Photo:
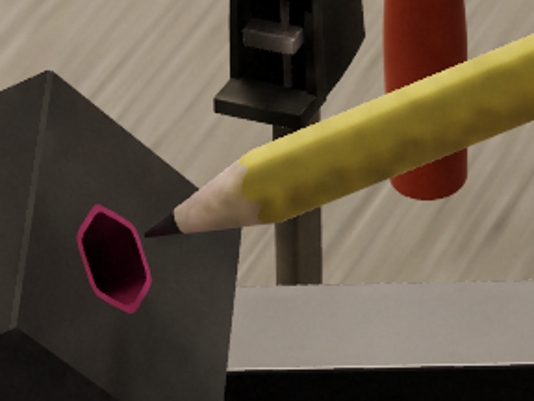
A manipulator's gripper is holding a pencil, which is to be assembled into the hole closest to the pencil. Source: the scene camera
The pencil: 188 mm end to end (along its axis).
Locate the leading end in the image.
(144, 235)
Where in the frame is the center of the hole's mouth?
(114, 259)
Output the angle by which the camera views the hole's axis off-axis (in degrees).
54
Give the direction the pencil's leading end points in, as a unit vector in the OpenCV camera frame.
[-0.87, 0.31, 0.38]
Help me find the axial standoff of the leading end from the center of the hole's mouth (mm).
2.7
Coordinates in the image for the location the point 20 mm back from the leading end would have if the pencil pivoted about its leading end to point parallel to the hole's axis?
(311, 168)
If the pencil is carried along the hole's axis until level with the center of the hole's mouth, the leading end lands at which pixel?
(123, 244)
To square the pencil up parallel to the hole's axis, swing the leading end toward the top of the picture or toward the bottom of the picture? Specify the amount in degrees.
0°
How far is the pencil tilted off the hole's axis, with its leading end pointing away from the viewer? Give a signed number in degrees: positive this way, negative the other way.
-14
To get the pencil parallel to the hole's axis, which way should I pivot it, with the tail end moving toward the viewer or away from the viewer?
Toward
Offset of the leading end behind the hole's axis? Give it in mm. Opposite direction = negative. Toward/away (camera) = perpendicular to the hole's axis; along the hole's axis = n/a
+2.2
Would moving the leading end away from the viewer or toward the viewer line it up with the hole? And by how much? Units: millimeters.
2.2 mm toward
